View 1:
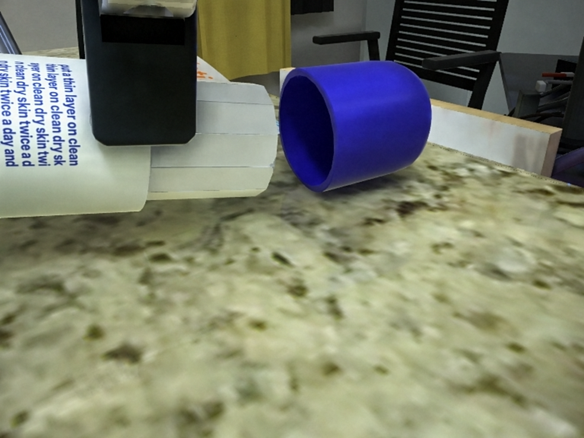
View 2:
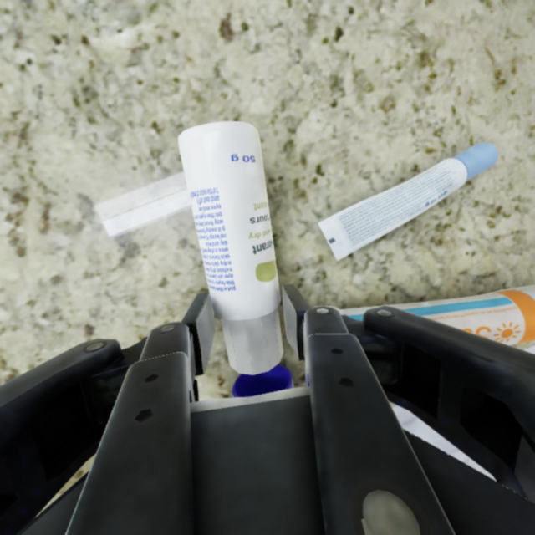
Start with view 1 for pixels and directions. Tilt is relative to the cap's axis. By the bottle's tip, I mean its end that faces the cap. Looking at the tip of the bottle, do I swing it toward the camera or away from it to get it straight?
Toward

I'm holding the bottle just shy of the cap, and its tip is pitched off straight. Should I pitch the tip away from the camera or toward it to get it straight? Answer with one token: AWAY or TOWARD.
TOWARD

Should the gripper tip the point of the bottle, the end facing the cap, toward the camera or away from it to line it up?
Toward the camera

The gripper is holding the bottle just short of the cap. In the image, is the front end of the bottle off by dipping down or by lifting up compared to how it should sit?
down

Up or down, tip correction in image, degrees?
Up 10°
